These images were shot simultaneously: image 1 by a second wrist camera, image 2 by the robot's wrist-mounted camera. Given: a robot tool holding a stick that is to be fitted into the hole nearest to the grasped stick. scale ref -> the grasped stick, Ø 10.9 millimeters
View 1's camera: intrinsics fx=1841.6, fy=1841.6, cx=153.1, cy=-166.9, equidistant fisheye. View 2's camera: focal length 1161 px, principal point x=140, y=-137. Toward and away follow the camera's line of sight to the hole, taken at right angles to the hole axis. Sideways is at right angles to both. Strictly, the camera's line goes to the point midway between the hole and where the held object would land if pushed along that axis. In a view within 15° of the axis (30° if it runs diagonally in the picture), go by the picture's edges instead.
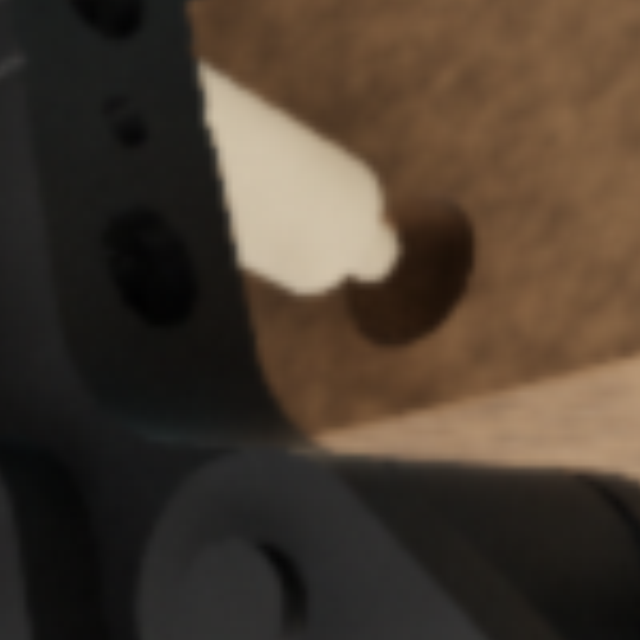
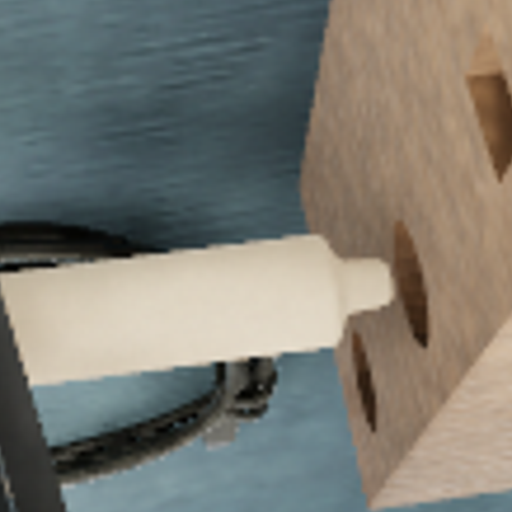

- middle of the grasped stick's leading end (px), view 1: x=380, y=257
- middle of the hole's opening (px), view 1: x=409, y=269
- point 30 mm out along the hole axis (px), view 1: x=129, y=116
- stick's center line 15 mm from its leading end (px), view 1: x=250, y=183
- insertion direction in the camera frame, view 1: [0.71, 0.49, 0.51]
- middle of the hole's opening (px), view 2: x=410, y=282
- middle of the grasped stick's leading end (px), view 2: x=389, y=281
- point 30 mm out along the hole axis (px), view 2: x=120, y=322
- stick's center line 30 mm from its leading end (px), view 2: x=102, y=317
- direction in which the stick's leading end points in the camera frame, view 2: [0.99, -0.11, 0.04]
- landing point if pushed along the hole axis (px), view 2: x=406, y=278
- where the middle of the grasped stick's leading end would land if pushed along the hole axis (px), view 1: x=395, y=265
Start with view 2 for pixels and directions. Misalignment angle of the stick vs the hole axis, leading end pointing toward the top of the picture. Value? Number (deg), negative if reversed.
-1
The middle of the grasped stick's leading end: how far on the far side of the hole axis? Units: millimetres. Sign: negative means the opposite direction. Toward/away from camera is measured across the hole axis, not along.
1.6
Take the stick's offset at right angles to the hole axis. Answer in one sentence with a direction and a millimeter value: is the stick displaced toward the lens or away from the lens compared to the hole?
It is displaced 1.6 mm away from the lens.
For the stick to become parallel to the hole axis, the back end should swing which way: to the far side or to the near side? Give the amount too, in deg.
far side, 1 deg
